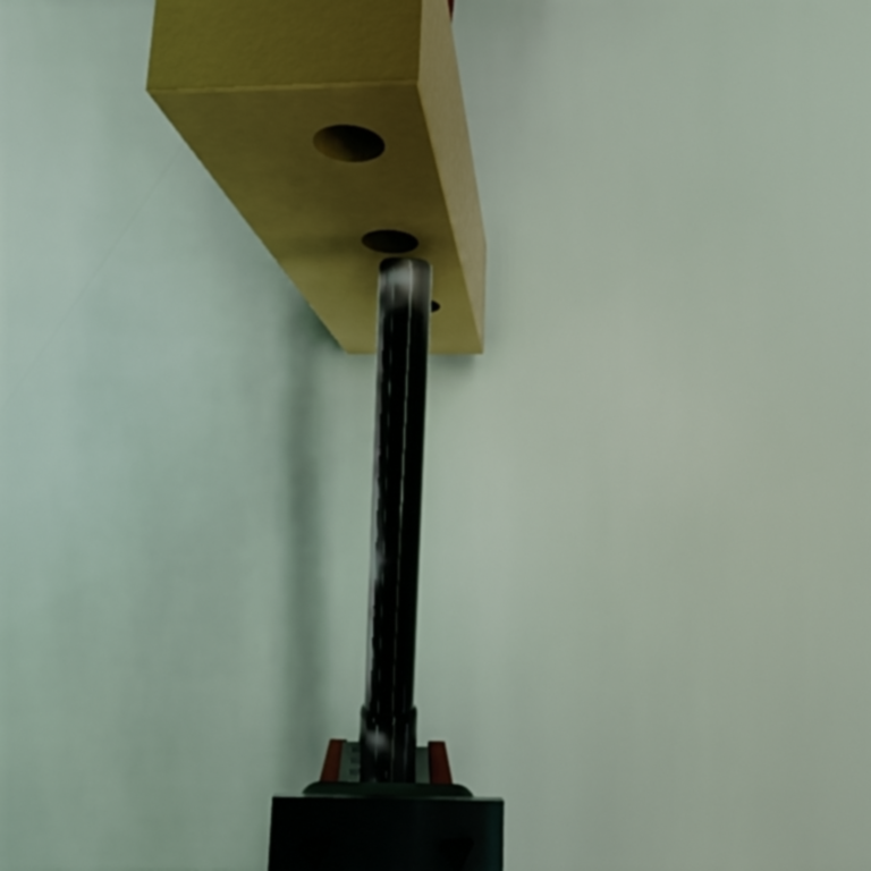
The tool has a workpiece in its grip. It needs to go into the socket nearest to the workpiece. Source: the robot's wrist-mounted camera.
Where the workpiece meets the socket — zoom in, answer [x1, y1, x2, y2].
[270, 170, 540, 440]
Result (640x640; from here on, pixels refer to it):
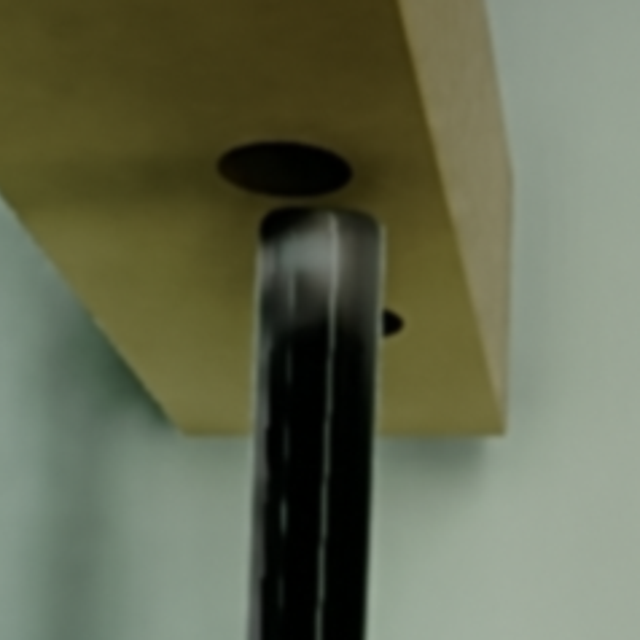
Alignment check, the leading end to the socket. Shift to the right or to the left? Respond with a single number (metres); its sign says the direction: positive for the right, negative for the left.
-0.0035
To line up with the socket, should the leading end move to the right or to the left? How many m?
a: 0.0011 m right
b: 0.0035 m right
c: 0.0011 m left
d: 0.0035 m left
d
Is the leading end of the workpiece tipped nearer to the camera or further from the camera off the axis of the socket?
Nearer
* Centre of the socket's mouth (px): (284, 170)
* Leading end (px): (322, 210)
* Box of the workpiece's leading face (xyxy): [260, 204, 384, 216]
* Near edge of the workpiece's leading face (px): (323, 205)
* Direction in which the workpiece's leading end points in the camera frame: [0.04, -0.99, -0.11]
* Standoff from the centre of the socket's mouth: 0.0037 m
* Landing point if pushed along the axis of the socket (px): (324, 171)
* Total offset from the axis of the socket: 0.0035 m
